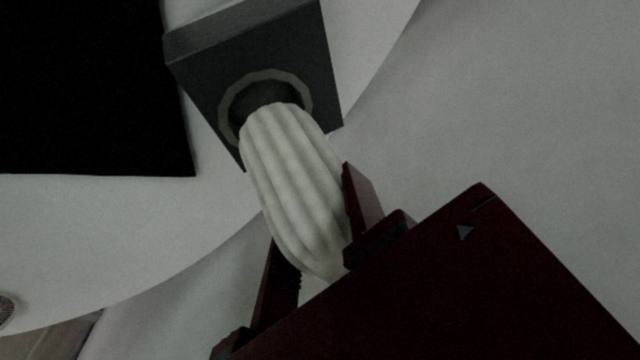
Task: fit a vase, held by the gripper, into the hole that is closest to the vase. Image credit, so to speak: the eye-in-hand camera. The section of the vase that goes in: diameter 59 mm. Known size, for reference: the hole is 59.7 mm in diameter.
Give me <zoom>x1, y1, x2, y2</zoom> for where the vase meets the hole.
<zoom>150, 20, 390, 260</zoom>
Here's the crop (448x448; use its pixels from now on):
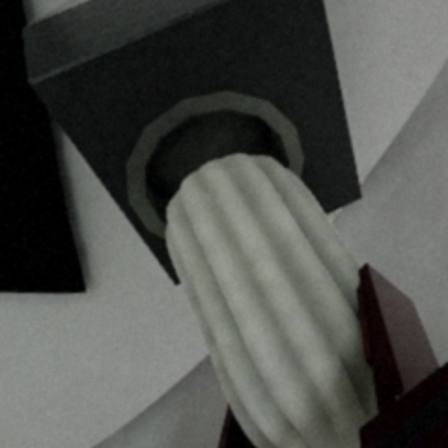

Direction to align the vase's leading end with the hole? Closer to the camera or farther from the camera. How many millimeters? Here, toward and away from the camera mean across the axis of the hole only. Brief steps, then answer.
Leading end at x=226, y=198, hole at x=220, y=179
Gap along the axis ≈ 6.9 mm
Pushed straight in, it lands at x=221, y=188
Its miss has a component of 9.5 px farther from the camera
Scale that way ≈ 2.04 px/mm
Offset = 9.5 / 2.04 = 4.7 mm
Answer: closer, 4.7 mm

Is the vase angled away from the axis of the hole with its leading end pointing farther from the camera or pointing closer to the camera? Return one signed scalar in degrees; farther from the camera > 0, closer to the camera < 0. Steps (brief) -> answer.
If it were straight, the vase would be seen about 39° from end-on
It's seen about 48° from end-on
Its tail end leans 48 - 39 = 9° farther from the camera, so its leading end points closer to the camera
Answer: -9

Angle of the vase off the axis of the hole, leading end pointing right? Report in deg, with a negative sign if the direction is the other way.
-2

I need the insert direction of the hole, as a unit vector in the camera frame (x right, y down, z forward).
[-0.39, -0.70, 0.60]

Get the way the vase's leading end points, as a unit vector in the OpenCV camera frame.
[-0.45, -0.76, 0.46]

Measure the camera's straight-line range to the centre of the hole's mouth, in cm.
21.8 cm

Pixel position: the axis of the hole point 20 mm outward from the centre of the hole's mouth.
x=234, y=208
